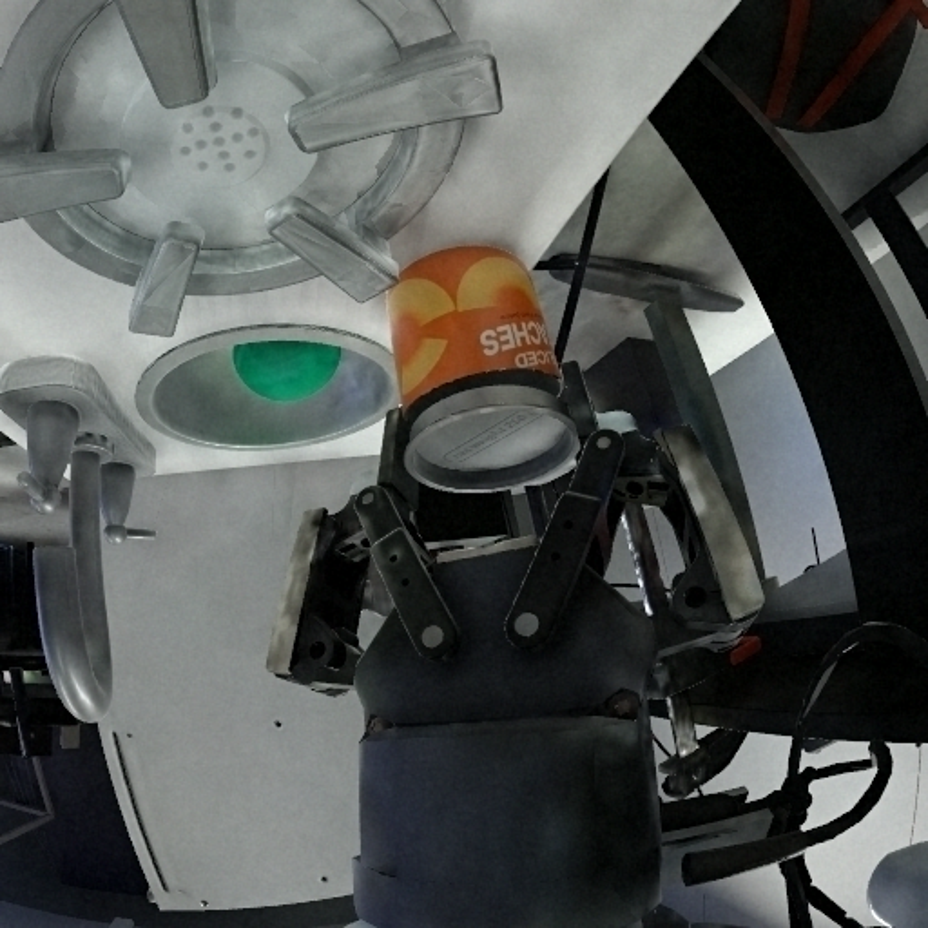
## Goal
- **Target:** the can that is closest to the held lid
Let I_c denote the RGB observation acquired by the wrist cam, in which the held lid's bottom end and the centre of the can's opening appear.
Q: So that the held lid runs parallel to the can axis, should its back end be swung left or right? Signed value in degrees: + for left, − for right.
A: -3
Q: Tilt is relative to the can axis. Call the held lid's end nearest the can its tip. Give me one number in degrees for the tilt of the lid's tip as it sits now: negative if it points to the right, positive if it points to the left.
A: -3°
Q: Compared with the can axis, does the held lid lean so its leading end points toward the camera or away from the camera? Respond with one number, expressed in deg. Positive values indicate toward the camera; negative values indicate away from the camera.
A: -13
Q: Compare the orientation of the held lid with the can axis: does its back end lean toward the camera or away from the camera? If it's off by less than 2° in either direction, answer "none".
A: Toward
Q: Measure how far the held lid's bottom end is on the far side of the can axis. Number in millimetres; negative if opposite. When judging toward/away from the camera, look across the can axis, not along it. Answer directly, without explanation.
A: -6.0
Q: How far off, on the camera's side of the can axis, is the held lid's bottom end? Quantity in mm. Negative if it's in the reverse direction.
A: 6.0
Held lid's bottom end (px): (490, 433)
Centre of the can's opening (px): (484, 405)
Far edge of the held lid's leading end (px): (497, 468)
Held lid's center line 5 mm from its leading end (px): (492, 445)
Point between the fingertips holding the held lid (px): (487, 391)
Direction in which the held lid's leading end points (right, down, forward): [-0.11, -0.89, 0.45]
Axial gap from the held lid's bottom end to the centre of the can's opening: 13.8 mm
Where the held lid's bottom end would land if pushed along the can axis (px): (483, 400)
